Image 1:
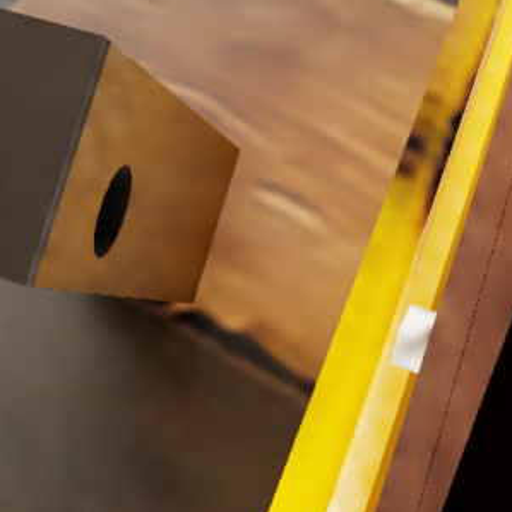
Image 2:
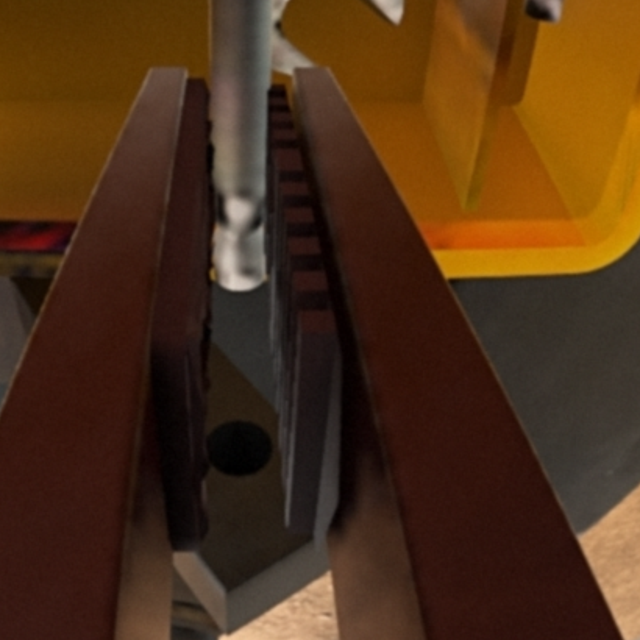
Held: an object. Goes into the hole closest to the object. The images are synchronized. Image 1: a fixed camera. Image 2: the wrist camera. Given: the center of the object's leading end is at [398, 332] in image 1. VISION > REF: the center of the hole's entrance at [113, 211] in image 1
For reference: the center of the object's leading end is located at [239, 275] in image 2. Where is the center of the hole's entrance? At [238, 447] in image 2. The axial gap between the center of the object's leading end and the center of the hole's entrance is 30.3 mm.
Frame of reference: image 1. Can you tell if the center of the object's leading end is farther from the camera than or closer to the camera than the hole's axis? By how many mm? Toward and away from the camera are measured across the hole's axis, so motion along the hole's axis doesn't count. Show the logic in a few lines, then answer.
Image 1: leading end at [398, 332], hole at [113, 211]
Image 2: leading end at [239, 275], hole at [238, 447]
Let g be the gap along the axis, d the offset away from image 1's camera, and s the offset downward in image 1
s ≈ 2.9 mm
In image 1 it looks 30.2 mm out along the axis: 0.96 g + 0.27 d = 30.2
In image 2 it looks 0.1 mm across the axis (right is positive): -0.57 d + 0.82 s = 0.1
Solving: g = 30.3 mm, d = 4.0 mm
So: Farther, 4.0 mm
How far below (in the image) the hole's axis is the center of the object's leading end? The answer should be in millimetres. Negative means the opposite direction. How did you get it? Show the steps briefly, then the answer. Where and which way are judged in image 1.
Leading end at [398, 332], hole at [113, 211]
Gap along the axis ≈ 30.3 mm
Pushed straight in, it lands at [114, 240]
Its miss has a component of 27.3 px down in the image
Scale that way ≈ 9.57 px/mm
Offset = 27.3 / 9.57 = 2.9 mm
So: 2.9
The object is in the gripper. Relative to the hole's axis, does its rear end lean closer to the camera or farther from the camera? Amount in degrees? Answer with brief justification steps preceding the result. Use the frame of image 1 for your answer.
If it were straight, the object would be seen about 88° from end-on
It's seen about 91° from end-on
Its rear end leans 91 - 88 = 3° farther from the camera, so its leading end points closer to the camera
So: Farther, 3°
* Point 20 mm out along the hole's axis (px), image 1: [300, 270]
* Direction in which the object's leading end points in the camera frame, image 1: [-0.91, -0.31, 0.28]
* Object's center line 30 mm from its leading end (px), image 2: [240, 43]
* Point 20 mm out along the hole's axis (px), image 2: [239, 360]
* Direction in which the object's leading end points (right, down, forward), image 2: [-0.01, 0.85, 0.52]
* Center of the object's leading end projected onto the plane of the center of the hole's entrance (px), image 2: [239, 421]
